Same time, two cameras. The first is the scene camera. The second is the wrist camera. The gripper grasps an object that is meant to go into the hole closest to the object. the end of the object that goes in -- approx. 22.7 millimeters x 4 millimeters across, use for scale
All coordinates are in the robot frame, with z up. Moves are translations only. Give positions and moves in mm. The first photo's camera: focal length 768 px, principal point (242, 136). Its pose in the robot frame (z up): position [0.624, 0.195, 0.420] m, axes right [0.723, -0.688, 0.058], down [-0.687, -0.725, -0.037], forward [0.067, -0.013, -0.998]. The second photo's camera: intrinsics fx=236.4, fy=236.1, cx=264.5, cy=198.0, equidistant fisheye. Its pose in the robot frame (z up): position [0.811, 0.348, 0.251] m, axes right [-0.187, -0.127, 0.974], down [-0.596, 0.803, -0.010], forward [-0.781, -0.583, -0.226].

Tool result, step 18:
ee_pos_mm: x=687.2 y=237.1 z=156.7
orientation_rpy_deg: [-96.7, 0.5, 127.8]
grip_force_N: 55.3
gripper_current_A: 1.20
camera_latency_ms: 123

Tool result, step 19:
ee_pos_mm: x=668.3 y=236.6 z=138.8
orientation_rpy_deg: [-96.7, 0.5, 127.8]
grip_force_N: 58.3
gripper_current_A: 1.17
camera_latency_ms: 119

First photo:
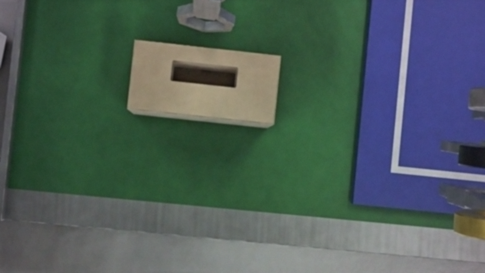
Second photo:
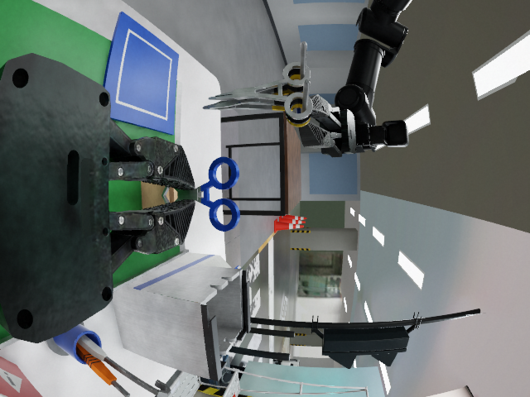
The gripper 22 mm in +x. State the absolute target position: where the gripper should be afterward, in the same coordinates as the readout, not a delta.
x=690.3 y=236.6 z=138.8
